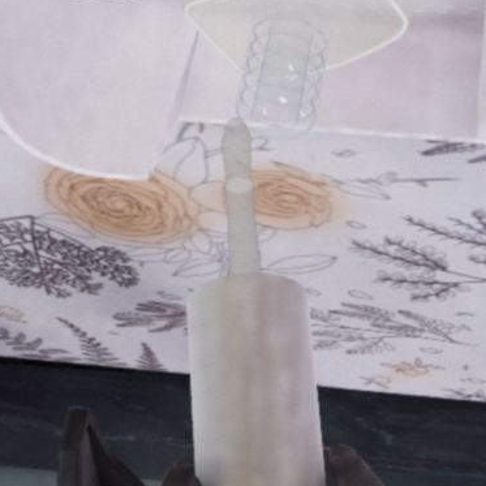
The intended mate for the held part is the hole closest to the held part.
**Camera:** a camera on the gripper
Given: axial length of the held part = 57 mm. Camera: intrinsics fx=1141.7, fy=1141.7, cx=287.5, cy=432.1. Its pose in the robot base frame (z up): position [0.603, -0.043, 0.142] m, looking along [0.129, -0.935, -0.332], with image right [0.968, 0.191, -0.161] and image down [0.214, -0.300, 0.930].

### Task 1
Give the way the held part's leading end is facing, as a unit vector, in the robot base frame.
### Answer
[-0.23, -0.06, -0.97]
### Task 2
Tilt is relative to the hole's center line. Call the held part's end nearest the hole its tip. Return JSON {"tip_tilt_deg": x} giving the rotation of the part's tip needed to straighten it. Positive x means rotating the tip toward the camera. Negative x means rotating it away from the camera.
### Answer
{"tip_tilt_deg": 3}
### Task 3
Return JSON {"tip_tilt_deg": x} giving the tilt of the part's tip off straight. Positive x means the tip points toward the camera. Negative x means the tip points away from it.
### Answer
{"tip_tilt_deg": -3}
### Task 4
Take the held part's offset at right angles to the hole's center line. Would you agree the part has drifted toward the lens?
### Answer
Yes
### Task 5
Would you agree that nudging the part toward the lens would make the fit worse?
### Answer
Yes
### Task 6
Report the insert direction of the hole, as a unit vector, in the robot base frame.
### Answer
[0.00, 0.00, -1.00]
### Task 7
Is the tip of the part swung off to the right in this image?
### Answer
No.
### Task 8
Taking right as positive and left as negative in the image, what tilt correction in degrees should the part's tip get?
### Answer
13°
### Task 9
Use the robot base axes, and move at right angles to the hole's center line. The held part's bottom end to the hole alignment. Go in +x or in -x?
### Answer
+x
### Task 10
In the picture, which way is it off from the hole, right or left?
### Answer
left
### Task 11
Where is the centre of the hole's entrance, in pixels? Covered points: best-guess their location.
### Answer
[274, 118]
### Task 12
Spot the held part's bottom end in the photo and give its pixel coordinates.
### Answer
[234, 122]
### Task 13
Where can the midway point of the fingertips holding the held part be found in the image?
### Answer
[256, 438]
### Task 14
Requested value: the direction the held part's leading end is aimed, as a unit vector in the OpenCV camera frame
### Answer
[-0.08, -0.93, 0.35]
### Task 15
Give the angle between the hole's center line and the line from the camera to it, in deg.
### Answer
56
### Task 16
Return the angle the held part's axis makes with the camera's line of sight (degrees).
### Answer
54
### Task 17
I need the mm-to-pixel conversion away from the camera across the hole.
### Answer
4.2
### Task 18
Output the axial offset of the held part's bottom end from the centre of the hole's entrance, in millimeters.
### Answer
4.3
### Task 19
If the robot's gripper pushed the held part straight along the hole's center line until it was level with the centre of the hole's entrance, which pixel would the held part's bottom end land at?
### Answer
[240, 95]
